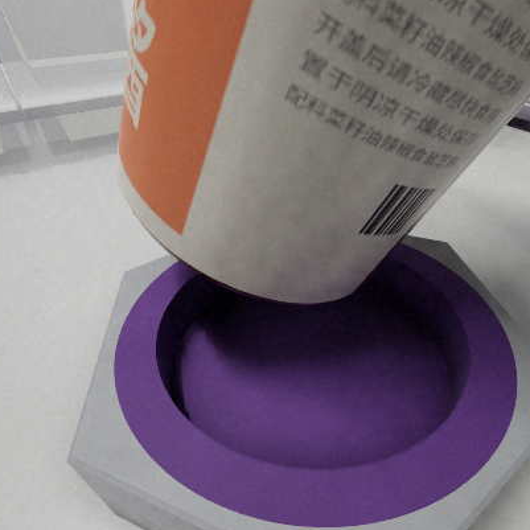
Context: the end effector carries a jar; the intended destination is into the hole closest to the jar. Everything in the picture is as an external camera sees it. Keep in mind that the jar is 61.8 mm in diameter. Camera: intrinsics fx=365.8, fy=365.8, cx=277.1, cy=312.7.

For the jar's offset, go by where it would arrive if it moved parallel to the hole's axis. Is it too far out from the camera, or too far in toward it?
Too far out from the camera, 23 mm.

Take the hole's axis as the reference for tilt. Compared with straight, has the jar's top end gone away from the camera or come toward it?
Toward

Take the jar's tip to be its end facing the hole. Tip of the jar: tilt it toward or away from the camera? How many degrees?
Toward, 8°

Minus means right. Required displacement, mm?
-12 mm

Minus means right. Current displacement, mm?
12 mm

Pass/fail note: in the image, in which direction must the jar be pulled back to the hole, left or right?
Right

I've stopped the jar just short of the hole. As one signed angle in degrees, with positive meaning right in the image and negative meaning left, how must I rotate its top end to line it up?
-25°
